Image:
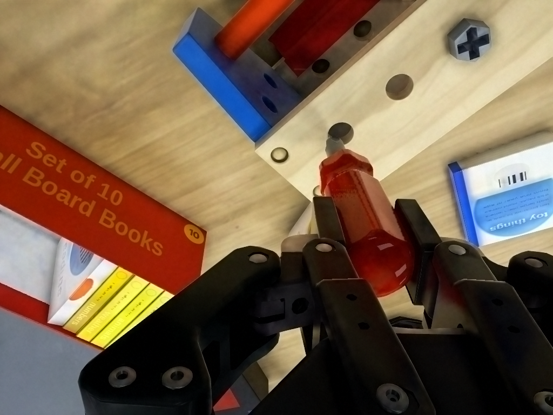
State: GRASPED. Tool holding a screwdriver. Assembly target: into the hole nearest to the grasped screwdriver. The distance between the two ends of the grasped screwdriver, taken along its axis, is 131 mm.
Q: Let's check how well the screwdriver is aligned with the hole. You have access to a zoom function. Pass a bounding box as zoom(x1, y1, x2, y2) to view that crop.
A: zoom(270, 100, 370, 200)
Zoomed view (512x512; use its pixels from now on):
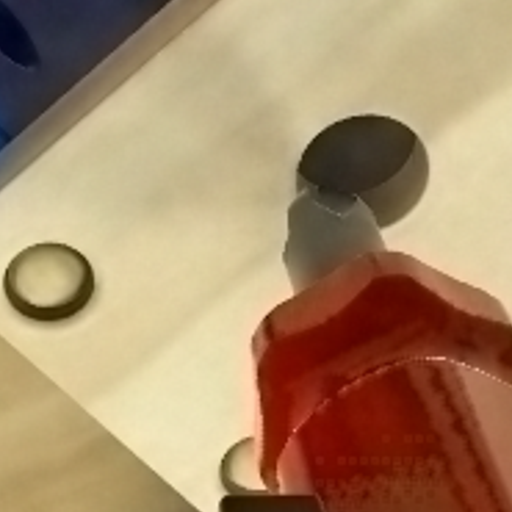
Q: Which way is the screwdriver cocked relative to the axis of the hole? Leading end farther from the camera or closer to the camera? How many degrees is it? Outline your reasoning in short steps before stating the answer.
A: If it were straight, the screwdriver would be seen about 30° from end-on
It's seen about 19° from end-on
Its back end leans 30 - 19 = 11° closer to the camera, so its leading end points farther from the camera
Answer: Farther, 11°
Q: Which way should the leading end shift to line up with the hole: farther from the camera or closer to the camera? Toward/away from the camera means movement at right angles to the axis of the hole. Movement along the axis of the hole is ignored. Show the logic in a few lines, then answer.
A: Leading end at [315, 202], hole at [362, 175]
Gap along the axis ≈ 6.3 mm
Pushed straight in, it lands at [308, 174]
Its miss has a component of 15.6 px closer to the camera
Scale that way ≈ 7.84 px/mm
Offset = 15.6 / 7.84 = 2.0 mm
Answer: Farther
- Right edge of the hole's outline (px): [427, 157]
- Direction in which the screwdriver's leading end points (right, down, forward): [0.00, -0.44, 0.90]
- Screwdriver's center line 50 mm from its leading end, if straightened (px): [378, 465]
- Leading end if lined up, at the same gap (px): [370, 203]
